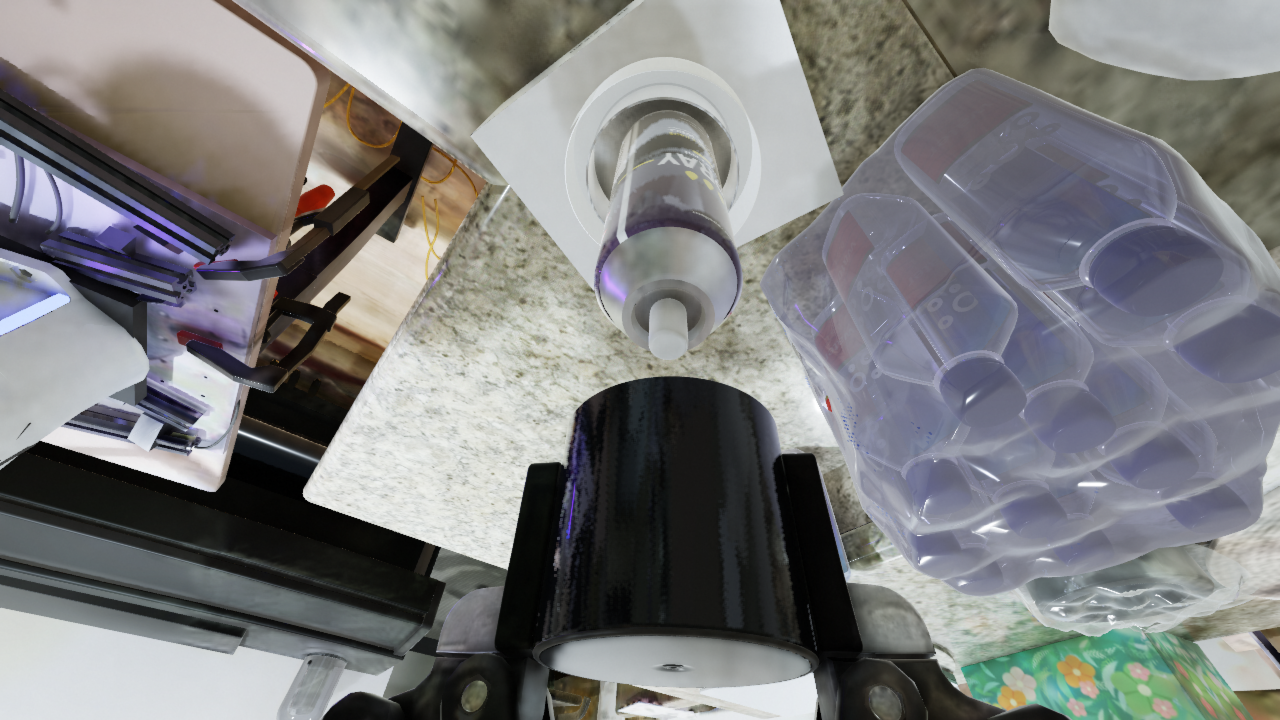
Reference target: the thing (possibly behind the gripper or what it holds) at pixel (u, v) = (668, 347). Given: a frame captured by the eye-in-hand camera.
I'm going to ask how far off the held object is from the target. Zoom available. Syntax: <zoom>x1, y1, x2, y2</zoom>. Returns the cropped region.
<zoom>510, 290, 890, 670</zoom>
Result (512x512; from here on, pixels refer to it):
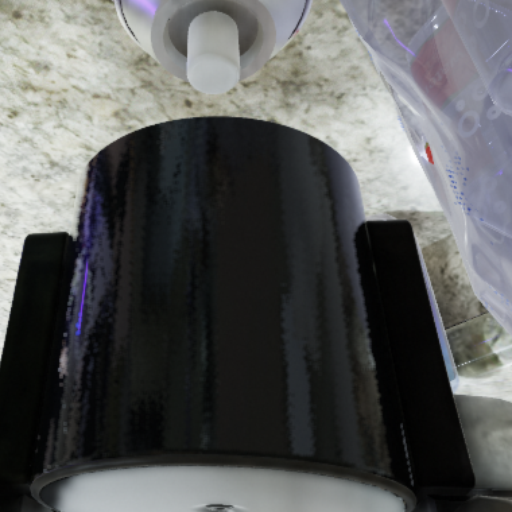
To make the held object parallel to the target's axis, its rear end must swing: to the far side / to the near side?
Near side
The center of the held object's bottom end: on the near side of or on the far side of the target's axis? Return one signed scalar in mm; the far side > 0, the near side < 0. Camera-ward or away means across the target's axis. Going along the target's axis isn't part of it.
3.2
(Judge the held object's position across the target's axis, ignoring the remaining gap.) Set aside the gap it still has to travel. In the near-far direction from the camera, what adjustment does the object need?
Move it nearer the camera.
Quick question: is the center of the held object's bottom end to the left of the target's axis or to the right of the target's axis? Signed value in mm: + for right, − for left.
0.3
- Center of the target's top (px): (213, 77)
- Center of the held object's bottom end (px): (216, 205)
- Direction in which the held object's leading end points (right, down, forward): [0.04, -0.74, 0.67]
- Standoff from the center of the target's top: 33.2 mm
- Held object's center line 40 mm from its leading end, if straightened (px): (220, 437)
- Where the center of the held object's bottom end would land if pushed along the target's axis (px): (214, 87)
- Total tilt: 5.5°
